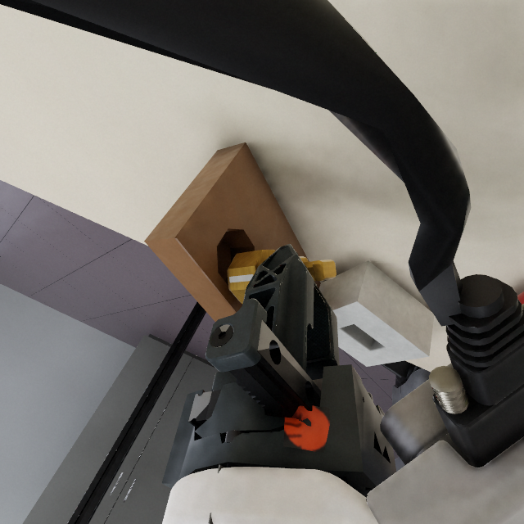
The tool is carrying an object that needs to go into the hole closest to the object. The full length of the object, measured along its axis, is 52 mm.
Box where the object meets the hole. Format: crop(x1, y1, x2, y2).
crop(200, 190, 370, 360)
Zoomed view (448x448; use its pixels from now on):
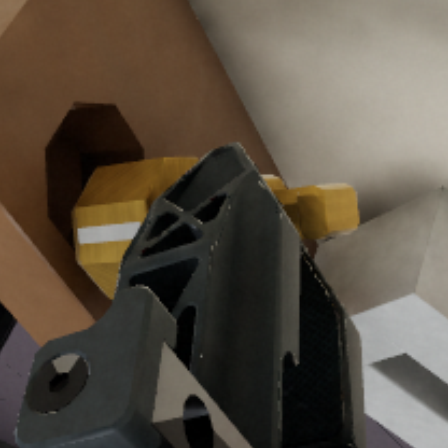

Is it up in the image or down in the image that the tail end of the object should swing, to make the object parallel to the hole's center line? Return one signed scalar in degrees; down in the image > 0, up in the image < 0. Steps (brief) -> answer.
Leading end at (109, 232)
50 mm back along its center line: (334, 210)
If it were straight, that would be at (337, 230)
The difference has a component of 21.1 px up in the image
At about 5.83 px/mm, that's 21.1 / 5.83 = 3.6 mm
Its tail end leans asin(3.6 / 50) = 4° that way, so its leading end points down in the image
Final answer: 4

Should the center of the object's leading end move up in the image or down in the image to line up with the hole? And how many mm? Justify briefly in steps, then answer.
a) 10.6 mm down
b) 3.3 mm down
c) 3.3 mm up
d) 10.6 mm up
Leading end at (109, 232), hole at (99, 180)
Gap along the axis ≈ 2.1 mm
Pushed straight in, it lands at (101, 232)
Its miss has a component of 52.0 px down in the image
Scale that way ≈ 4.91 px/mm
Offset = 52.0 / 4.91 = 10.6 mm
Final answer: d
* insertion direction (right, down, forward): [-0.82, 0.03, 0.58]
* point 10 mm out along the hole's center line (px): (138, 178)
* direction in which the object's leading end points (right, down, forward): [-0.81, 0.10, 0.58]
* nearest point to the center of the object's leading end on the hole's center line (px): (107, 180)
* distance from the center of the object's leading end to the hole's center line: 10.6 mm
